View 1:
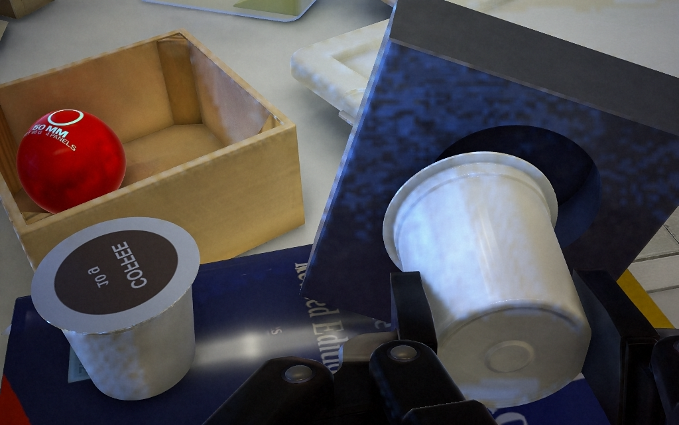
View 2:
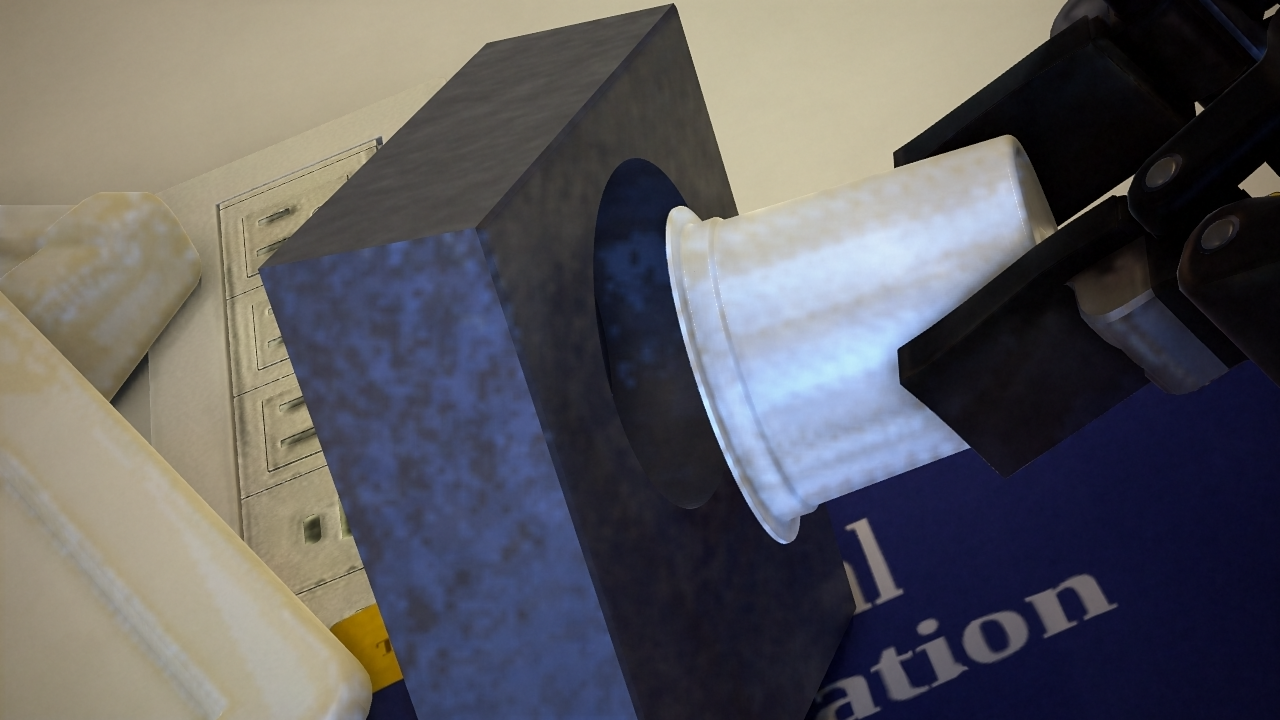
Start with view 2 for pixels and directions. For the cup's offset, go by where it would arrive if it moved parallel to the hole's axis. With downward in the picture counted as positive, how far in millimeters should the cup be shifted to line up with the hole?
-7.3 mm
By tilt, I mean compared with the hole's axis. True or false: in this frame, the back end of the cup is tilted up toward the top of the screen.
True
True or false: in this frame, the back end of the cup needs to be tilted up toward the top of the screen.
False
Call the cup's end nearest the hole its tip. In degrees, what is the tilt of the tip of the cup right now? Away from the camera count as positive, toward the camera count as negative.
-8°
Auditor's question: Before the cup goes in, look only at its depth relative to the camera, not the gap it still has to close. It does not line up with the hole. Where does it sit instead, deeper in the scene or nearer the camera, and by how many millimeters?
Nearer the camera, 8.4 mm
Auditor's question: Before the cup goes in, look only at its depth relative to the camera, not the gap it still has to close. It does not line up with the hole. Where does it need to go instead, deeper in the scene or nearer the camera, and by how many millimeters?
Deeper in the scene, 8.4 mm
